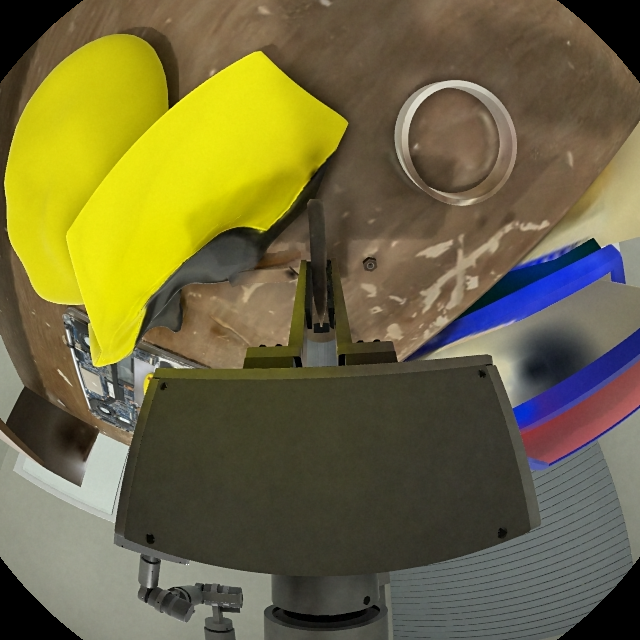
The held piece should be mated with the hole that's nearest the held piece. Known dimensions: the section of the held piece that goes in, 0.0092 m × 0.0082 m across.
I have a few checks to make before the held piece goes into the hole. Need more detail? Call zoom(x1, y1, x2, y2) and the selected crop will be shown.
zoom(270, 260, 370, 360)
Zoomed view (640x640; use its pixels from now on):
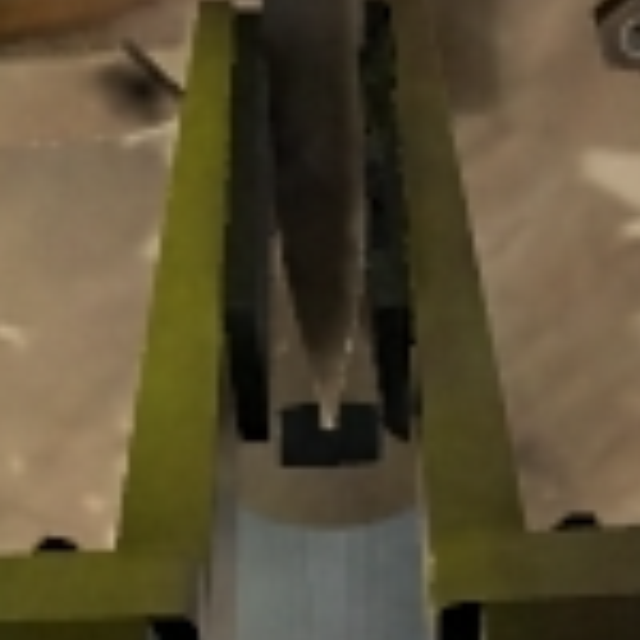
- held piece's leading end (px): (334, 406)
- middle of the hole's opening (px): (330, 432)
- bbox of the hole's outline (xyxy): [278, 400, 385, 467]
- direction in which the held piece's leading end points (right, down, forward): [0.04, 0.71, 0.70]
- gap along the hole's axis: 5.1 mm
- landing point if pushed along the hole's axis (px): (335, 434)
